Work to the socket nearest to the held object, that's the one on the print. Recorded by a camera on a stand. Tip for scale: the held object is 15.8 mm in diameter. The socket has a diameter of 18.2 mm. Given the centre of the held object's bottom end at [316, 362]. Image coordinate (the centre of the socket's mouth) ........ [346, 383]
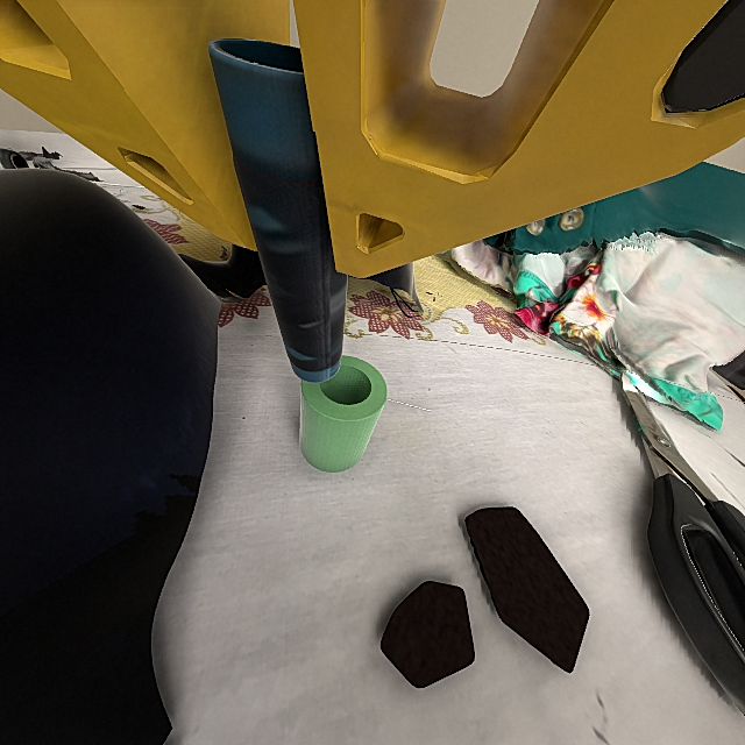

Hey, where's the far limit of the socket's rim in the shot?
[347, 365]
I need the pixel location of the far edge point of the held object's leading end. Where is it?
[319, 343]
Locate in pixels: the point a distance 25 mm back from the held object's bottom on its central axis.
[310, 299]
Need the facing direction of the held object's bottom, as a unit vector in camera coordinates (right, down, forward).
[-0.14, 0.52, 0.84]
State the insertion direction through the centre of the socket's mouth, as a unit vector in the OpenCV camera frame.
[-0.22, 0.69, 0.69]
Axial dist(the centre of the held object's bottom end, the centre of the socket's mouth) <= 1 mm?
no
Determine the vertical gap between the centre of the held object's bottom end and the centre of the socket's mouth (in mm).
9
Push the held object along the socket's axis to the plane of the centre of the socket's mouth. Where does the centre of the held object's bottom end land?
[314, 382]
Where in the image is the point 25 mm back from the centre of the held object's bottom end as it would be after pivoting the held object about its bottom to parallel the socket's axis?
[323, 286]
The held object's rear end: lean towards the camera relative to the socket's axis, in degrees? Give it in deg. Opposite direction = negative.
14
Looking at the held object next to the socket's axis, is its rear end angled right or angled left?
left
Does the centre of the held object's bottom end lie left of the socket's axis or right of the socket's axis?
left
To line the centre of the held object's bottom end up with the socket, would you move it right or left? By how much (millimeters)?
11 mm right
